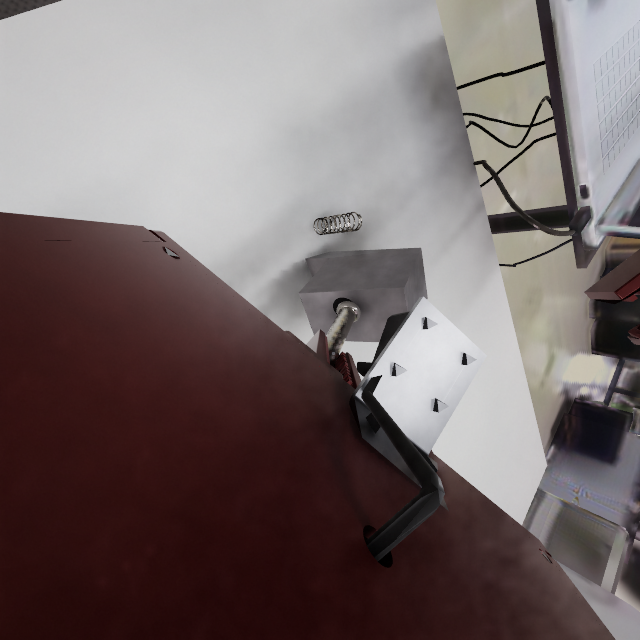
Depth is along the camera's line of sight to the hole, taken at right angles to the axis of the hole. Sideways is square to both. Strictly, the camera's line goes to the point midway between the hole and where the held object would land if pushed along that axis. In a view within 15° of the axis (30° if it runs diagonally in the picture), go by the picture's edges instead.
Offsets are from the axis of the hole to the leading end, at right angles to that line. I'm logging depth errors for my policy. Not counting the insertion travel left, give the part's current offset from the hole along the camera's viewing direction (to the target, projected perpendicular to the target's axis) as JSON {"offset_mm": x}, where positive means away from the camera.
{"offset_mm": -3}
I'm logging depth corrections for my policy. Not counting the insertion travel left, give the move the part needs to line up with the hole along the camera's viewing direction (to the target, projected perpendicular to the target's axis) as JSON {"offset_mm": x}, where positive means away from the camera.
{"offset_mm": 3}
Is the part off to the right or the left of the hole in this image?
The right
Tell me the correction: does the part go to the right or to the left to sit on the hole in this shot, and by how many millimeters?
To the left, 3 millimeters
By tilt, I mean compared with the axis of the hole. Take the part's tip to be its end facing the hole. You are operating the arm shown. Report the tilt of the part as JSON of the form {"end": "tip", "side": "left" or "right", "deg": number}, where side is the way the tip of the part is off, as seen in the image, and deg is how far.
{"end": "tip", "side": "left", "deg": 4}
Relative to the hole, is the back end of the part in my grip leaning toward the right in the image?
Yes
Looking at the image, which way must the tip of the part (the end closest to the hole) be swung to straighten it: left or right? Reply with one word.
right
